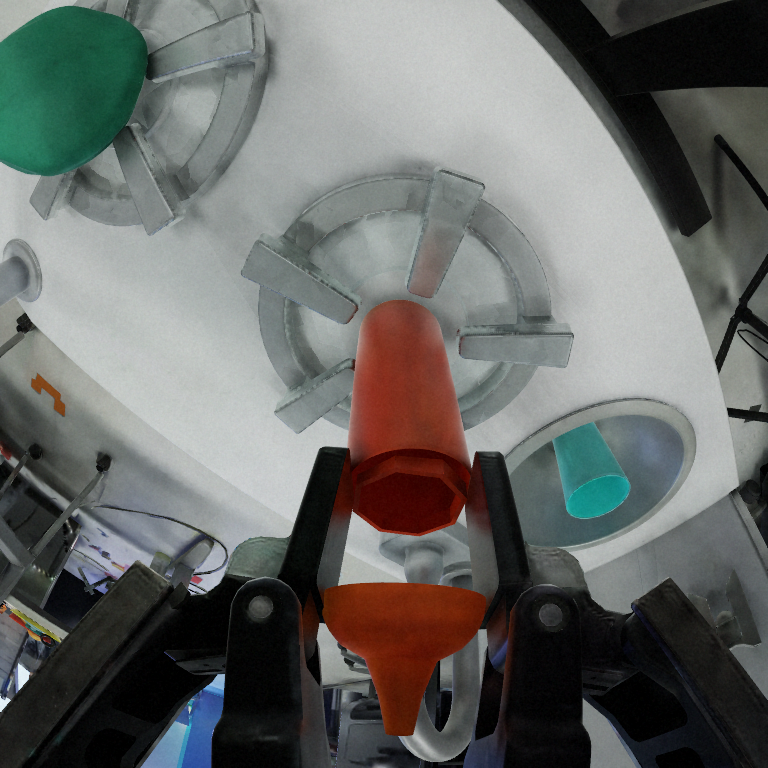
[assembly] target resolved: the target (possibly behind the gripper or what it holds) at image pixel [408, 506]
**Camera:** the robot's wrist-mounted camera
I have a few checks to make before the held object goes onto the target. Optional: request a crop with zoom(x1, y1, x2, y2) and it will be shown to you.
zoom(110, 318, 560, 768)
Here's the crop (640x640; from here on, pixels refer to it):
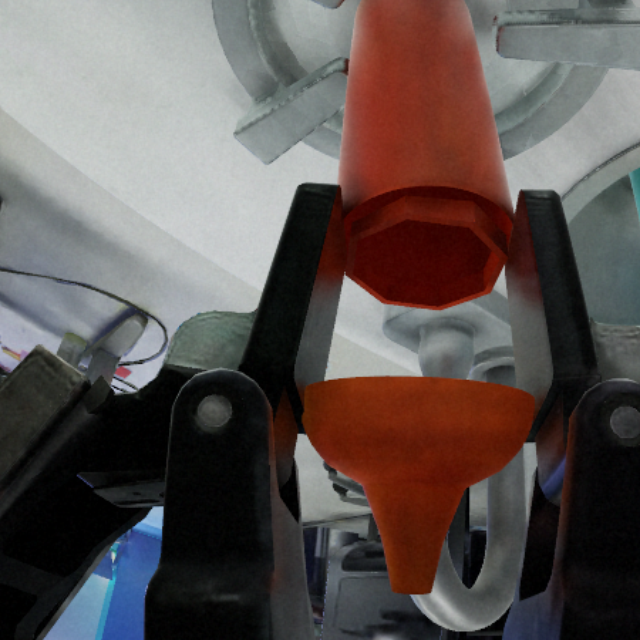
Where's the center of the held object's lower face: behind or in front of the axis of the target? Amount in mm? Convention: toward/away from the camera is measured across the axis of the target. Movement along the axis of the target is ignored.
0 mm
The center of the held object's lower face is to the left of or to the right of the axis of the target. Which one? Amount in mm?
0 mm
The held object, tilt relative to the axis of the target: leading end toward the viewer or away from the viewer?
toward
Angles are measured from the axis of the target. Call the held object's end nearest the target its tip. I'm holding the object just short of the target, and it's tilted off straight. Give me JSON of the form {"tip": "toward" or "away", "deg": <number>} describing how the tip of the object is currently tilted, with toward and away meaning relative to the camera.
{"tip": "toward", "deg": 9}
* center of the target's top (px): (424, 267)
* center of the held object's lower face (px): (417, 404)
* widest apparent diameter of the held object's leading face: 237 px
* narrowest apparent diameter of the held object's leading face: 54 px
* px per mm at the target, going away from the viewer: 3.3
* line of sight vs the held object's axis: 77°
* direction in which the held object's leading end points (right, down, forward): [0.09, -0.70, 0.71]
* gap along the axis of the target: 26 mm
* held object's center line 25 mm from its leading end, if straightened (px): (407, 565)
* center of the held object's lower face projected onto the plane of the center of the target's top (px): (424, 267)
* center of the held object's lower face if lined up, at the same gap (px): (418, 404)
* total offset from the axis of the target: 0 mm
